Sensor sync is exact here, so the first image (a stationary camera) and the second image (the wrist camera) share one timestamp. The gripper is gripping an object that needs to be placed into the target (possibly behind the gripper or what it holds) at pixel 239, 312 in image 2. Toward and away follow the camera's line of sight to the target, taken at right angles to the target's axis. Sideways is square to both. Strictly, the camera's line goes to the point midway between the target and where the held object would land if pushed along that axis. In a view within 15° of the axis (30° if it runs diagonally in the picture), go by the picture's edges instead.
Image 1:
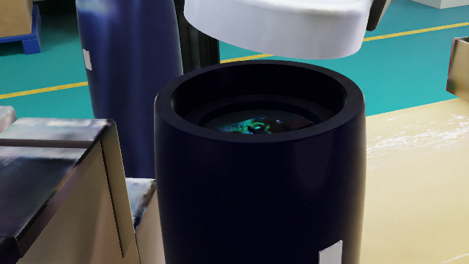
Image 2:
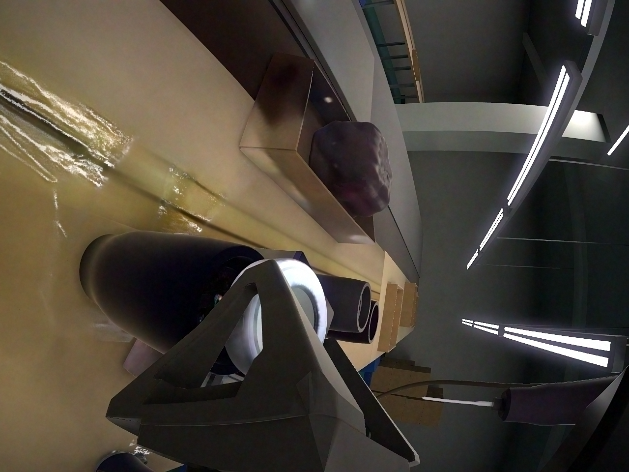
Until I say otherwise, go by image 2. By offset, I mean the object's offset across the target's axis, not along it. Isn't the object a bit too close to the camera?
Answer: Yes

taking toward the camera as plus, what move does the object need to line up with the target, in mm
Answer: -5 mm

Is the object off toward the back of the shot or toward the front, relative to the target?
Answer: Toward the front

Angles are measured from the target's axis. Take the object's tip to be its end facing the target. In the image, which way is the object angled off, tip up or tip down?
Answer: Tip down

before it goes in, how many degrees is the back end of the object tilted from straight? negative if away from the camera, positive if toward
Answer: +10.8°

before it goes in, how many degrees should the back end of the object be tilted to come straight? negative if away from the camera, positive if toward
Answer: -10.8°
